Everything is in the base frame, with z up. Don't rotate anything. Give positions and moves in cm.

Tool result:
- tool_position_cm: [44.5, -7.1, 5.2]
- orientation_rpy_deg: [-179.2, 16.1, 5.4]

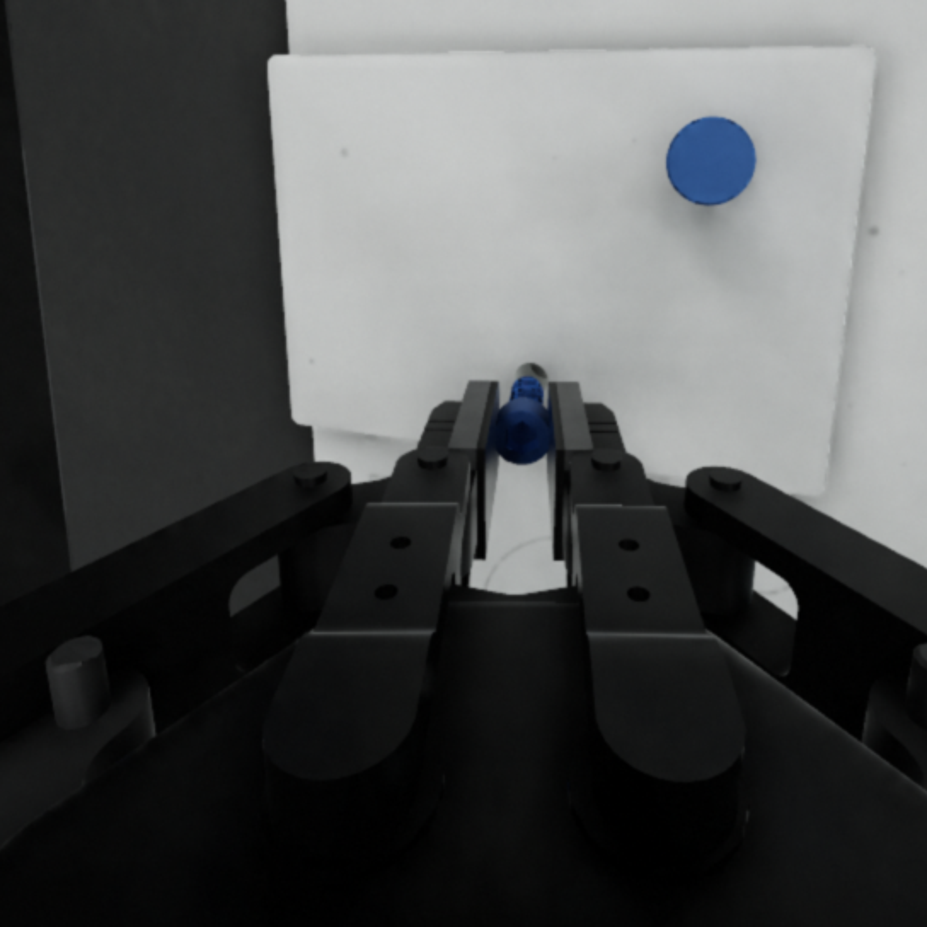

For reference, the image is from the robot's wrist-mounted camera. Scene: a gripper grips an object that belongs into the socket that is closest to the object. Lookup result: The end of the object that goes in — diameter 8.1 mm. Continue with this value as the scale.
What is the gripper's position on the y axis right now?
-7.1 cm
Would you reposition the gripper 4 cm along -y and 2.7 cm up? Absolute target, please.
[44.5, -11.1, 7.9]
